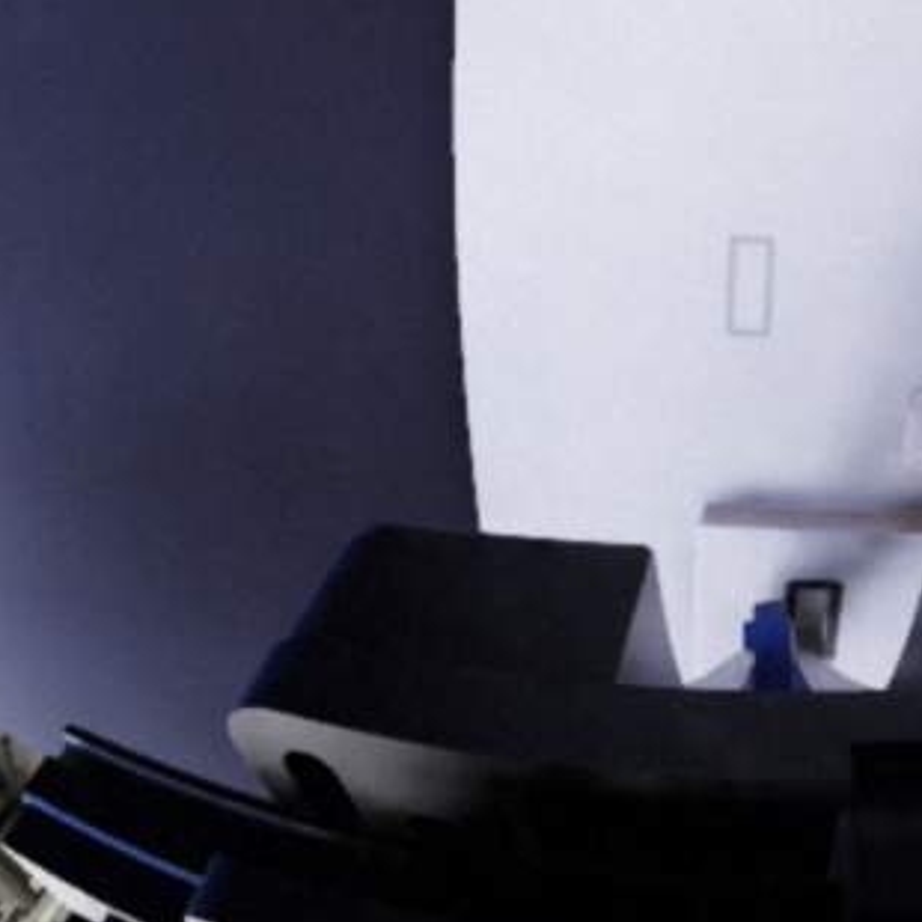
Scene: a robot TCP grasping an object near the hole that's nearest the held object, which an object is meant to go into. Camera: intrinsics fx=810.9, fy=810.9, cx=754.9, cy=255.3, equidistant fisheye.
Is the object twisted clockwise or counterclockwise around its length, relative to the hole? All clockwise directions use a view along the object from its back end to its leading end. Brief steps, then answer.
Across its leading end, its midline runs from (760, 638) to (790, 635)
Matched to the hole, that would run from (760, 635) to (790, 637)
So it's rolled about 12° counterclockwise
Answer: counterclockwise

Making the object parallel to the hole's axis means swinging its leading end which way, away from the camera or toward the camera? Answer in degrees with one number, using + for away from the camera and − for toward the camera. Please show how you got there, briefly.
Leading end at (775, 636)
10 mm back along its center line: (774, 662)
If it were straight, that would be at (775, 667)
The difference has a component of 4.8 px toward the camera
At about 3.53 px/mm, that's 4.8 / 3.53 = 1.4 mm
Its back end leans asin(1.4 / 10) = 8° that way, so its leading end points away from the camera
Answer: -8

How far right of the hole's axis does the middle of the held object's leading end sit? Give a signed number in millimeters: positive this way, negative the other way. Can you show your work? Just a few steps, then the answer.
Leading end at (775, 636), hole at (810, 624)
Gap along the axis ≈ 4.7 mm
Pushed straight in, it lands at (775, 623)
Its miss has a component of 34.9 px left
Scale that way ≈ 4.62 px/mm
Offset = 34.9 / 4.62 = 7.6 mm
Answer: -7.6
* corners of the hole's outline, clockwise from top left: (796, 589), (832, 590), (823, 657), (790, 656)
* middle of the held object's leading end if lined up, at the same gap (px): (811, 637)
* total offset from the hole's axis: 7.6 mm
